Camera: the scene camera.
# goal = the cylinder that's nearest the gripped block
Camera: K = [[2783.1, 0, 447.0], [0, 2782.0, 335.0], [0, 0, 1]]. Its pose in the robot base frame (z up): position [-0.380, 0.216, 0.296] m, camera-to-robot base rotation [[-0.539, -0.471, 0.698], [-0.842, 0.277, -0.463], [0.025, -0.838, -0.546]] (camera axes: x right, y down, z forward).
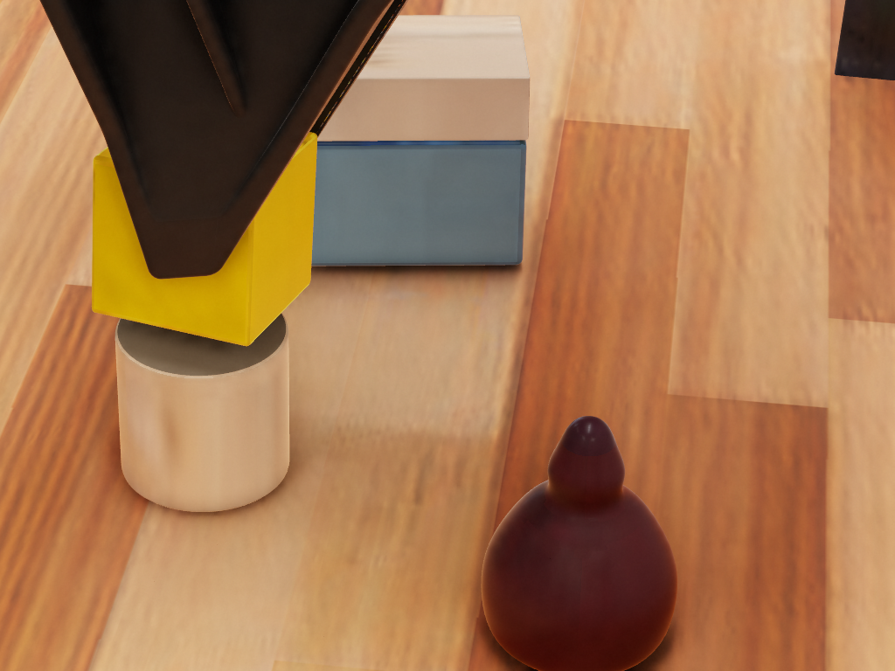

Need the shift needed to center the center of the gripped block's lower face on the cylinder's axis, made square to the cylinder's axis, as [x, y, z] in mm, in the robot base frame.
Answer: [0.6, 0.1, 0.0]
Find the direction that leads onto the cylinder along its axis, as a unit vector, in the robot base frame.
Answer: [0.00, 0.00, -1.00]
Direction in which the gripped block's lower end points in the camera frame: [-0.07, 0.89, 0.45]
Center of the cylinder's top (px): (201, 328)
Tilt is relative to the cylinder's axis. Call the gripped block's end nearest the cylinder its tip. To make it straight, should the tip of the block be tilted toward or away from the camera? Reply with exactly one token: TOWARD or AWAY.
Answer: AWAY
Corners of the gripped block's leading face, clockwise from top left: (90, 313), (160, 251), (311, 283), (247, 349)
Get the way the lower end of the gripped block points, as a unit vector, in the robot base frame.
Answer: [-0.07, 0.09, -0.99]
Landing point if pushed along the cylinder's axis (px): (203, 329)
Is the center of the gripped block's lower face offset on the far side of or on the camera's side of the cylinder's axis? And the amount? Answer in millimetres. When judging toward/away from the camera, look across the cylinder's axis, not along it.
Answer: 0.5 mm to the camera's side
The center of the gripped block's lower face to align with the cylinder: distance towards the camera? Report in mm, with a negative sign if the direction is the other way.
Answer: -0.5
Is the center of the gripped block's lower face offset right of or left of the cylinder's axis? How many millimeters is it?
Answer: 0.3 mm right
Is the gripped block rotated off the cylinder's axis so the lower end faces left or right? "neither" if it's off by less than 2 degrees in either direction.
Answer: Left
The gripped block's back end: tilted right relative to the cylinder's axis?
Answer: Yes
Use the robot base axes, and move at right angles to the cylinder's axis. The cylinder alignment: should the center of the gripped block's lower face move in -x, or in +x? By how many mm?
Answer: 0.6 mm +x
